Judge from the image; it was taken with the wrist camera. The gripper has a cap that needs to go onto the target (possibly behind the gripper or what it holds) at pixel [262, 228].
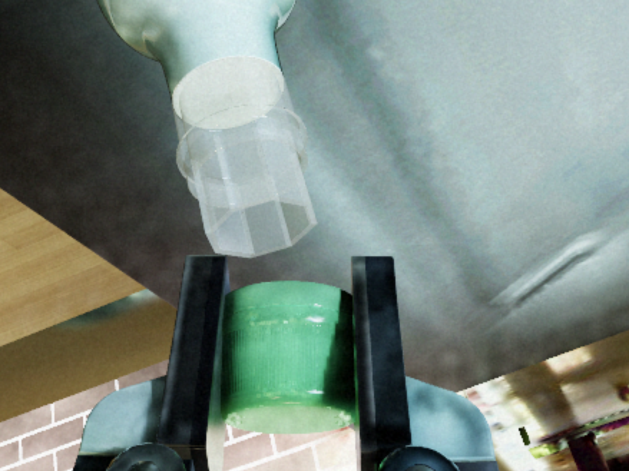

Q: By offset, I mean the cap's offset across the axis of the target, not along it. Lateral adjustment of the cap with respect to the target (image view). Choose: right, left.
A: Left
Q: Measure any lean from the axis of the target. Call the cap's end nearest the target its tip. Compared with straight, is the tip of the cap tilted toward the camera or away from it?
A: The tip is tilted 4° toward the camera.
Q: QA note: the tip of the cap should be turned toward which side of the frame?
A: Left
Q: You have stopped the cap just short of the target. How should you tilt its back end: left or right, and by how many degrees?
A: Right, 13°
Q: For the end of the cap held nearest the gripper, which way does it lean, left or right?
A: left
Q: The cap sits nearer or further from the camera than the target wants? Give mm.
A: Further, 9.2 mm.
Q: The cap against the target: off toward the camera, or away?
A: away
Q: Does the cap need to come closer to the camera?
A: Yes.
